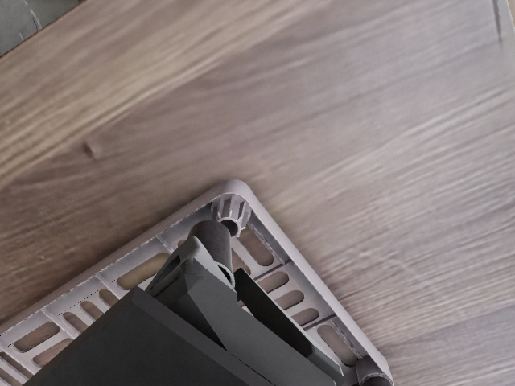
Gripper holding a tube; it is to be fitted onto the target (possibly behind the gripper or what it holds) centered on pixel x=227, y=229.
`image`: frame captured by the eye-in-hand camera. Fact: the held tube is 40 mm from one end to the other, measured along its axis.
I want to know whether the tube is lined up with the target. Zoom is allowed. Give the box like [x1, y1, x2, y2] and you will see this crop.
[160, 170, 260, 270]
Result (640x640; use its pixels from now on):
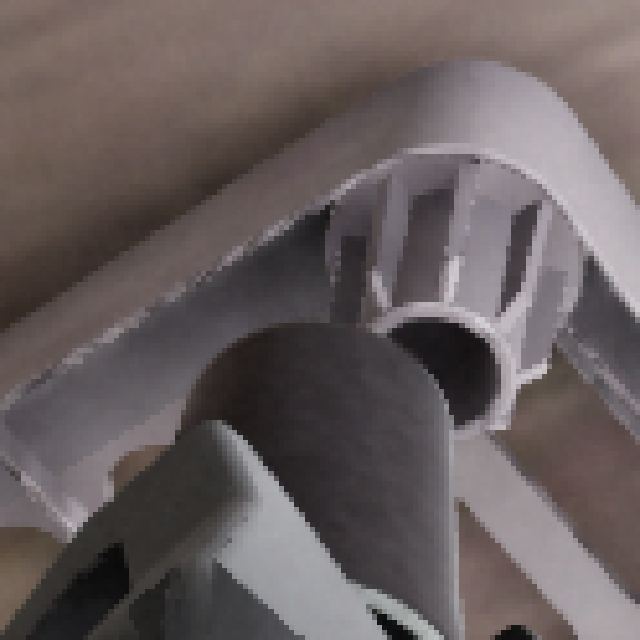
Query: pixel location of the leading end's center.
(318, 426)
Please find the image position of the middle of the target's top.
(433, 378)
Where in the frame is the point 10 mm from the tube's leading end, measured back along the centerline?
(311, 493)
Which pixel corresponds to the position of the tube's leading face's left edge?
(184, 401)
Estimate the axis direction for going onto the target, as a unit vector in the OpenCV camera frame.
[0.05, -0.45, 0.89]
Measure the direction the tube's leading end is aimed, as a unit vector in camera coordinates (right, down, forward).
[-0.04, -0.46, 0.89]
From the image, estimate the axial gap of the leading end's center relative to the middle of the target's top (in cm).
0.5 cm
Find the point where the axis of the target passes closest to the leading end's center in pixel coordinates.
(426, 408)
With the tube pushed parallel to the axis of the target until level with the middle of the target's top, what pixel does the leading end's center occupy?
(326, 395)
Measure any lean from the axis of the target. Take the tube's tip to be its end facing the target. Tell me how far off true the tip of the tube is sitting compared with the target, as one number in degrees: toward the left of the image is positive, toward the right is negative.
5.2°
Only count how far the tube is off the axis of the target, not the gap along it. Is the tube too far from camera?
Yes
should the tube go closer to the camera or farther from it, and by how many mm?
closer to the camera, 4 mm
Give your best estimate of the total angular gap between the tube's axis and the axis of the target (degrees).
5.2 degrees
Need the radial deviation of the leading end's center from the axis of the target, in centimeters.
0.9 cm
